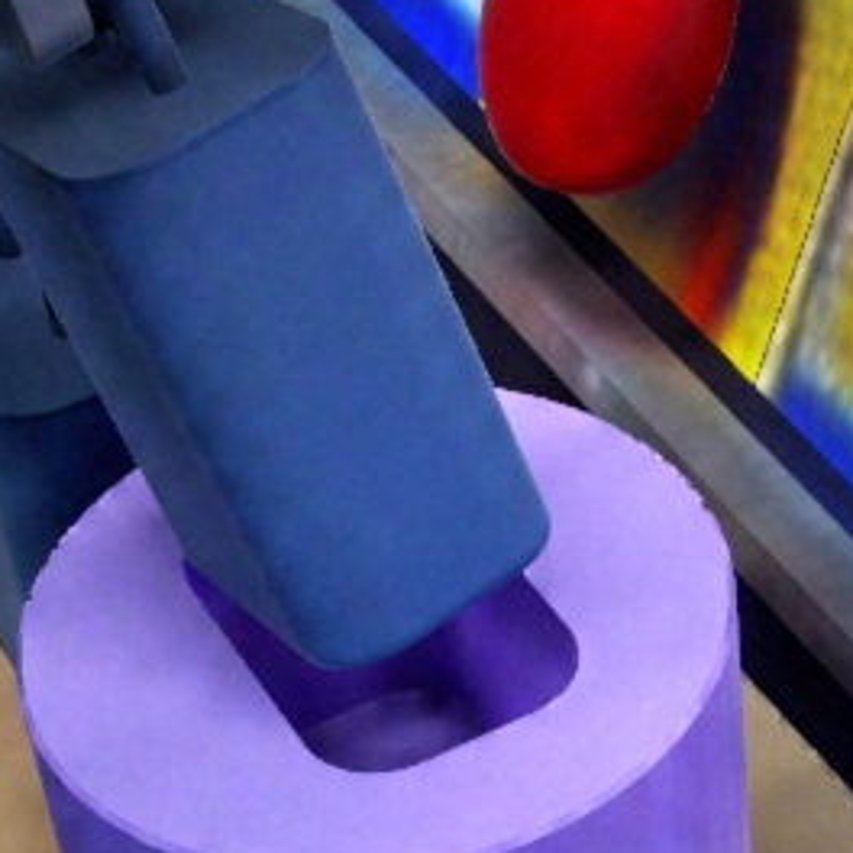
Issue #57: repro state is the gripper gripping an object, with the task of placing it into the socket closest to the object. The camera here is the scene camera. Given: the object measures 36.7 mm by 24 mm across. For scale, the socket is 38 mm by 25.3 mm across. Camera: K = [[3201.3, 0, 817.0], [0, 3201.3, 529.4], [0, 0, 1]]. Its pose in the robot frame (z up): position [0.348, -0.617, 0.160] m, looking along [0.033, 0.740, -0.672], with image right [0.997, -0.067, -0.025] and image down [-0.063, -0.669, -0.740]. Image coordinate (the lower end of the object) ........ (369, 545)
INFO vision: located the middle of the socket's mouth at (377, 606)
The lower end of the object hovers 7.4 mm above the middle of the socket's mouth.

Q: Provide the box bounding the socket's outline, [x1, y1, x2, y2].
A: [182, 457, 579, 773]
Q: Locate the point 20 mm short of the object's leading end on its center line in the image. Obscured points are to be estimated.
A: (275, 355)
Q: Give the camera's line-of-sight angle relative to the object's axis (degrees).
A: 61
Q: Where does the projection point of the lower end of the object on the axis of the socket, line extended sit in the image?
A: (367, 543)
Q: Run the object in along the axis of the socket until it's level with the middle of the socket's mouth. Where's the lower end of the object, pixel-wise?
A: (379, 608)
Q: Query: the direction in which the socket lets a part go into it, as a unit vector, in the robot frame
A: [0.00, 0.00, -1.00]
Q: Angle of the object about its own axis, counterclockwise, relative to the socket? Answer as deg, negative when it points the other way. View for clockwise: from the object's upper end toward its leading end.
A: 4
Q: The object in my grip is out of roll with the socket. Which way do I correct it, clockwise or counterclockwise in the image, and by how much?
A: Clockwise, by 4°.
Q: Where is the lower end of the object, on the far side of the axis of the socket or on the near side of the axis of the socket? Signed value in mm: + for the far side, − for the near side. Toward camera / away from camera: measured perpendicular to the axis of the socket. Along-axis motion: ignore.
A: -0.3
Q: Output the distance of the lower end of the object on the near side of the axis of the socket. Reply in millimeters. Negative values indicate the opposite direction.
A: 0.3
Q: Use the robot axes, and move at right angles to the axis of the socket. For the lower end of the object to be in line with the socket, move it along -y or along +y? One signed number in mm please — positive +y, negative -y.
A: 0.3
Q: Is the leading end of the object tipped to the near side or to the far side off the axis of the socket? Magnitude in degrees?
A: 11° to the near side
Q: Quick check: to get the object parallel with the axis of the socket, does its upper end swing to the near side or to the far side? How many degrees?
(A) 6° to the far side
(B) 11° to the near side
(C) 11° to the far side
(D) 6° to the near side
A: B
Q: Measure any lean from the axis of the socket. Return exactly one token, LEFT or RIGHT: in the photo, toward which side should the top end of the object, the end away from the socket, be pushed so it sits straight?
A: RIGHT
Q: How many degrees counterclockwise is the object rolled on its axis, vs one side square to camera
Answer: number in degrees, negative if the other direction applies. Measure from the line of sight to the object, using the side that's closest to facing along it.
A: 14
